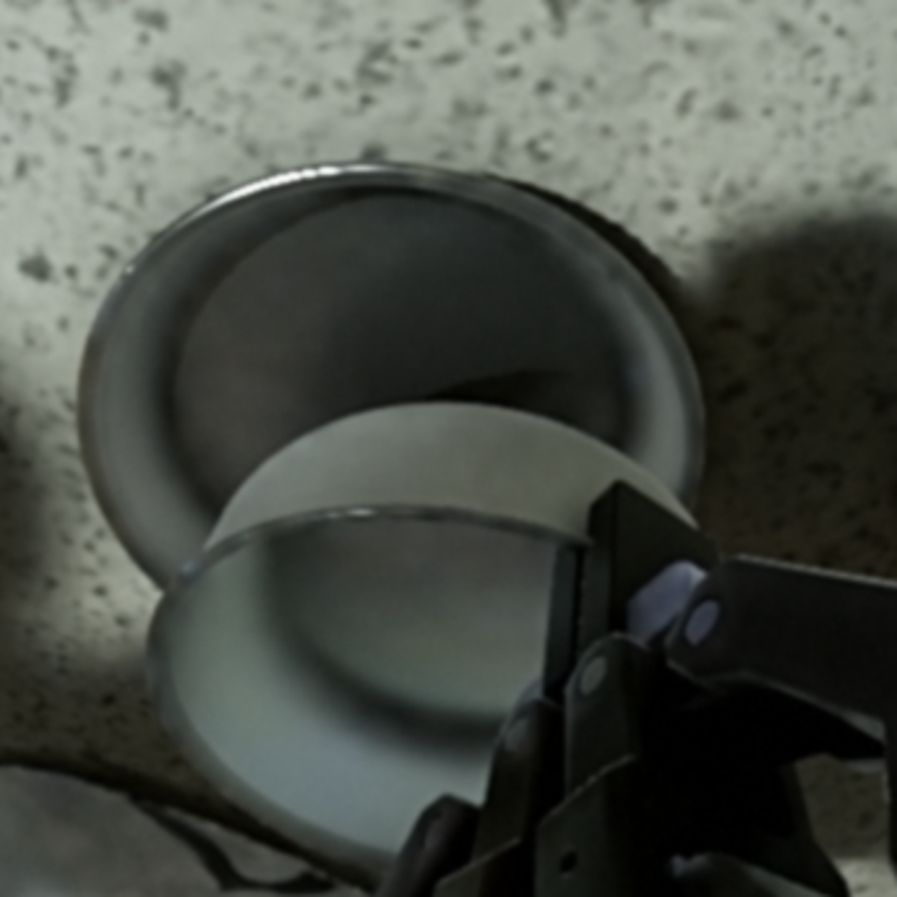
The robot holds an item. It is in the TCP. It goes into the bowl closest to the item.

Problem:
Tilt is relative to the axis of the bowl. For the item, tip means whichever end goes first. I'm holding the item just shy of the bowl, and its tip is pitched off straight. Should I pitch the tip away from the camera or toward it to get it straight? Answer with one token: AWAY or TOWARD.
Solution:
AWAY

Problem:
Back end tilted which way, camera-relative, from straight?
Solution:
Away from the camera.

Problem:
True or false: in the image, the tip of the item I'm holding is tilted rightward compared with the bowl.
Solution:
True

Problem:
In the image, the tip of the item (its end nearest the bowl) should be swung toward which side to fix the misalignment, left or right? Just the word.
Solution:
left

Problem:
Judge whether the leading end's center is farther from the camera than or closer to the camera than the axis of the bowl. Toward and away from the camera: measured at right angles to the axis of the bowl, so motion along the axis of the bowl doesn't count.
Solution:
farther

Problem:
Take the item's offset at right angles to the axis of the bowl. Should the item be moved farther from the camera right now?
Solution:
No
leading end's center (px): (470, 581)
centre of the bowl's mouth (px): (384, 473)
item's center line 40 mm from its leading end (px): (447, 733)
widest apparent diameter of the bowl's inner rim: 601 px
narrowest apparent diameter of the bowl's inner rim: 489 px
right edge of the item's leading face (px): (687, 602)
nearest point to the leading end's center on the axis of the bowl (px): (380, 509)
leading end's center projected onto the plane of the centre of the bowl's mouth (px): (469, 543)
